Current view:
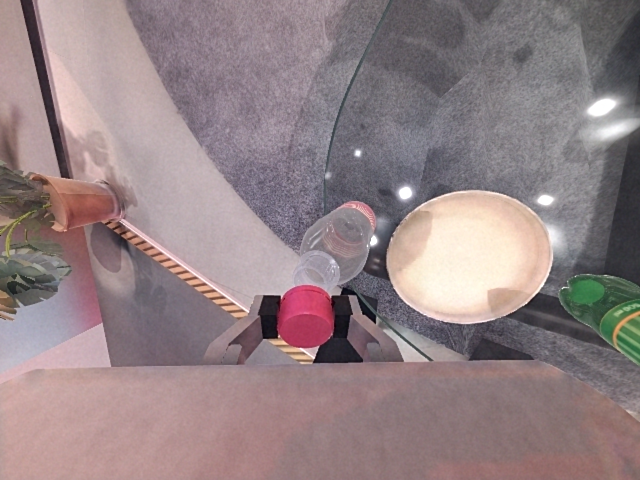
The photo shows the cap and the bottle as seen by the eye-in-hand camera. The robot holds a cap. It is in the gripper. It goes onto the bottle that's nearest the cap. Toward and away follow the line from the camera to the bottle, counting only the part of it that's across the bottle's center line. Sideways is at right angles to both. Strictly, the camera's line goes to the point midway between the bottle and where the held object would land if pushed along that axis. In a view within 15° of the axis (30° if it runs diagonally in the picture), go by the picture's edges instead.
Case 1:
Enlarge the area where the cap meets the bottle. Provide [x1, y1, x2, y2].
[270, 240, 390, 360]
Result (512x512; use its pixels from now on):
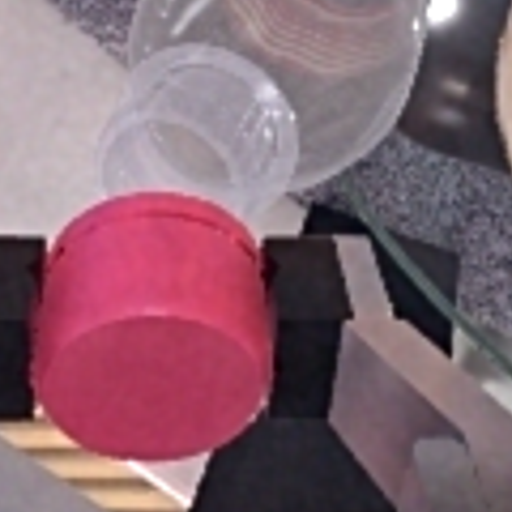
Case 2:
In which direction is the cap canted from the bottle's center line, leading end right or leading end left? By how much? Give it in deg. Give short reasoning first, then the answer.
Leading end at (155, 275)
10 mm back along its center line: (154, 332)
If it were straight, that would be at (127, 319)
The difference has a component of 29.7 px right
At about 7.63 px/mm, that's 29.7 / 7.63 = 3.9 mm
Its back end leans asin(3.9 / 10) = 23° that way, so its leading end points left
Answer: Left, 23°
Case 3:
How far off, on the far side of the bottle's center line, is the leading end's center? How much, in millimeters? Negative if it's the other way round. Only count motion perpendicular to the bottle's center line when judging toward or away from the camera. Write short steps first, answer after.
Leading end at (155, 275), bottle at (166, 185)
Gap along the axis ≈ 11.3 mm
Pushed straight on, it lands at (182, 233)
Its miss has a component of 29.8 px away from the camera
Scale that way ≈ 5.34 px/mm
Offset = 29.8 / 5.34 = 5.6 mm
Answer: 5.6
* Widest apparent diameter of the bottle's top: 168 px
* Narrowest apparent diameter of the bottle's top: 137 px
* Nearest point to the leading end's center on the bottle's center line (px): (138, 224)
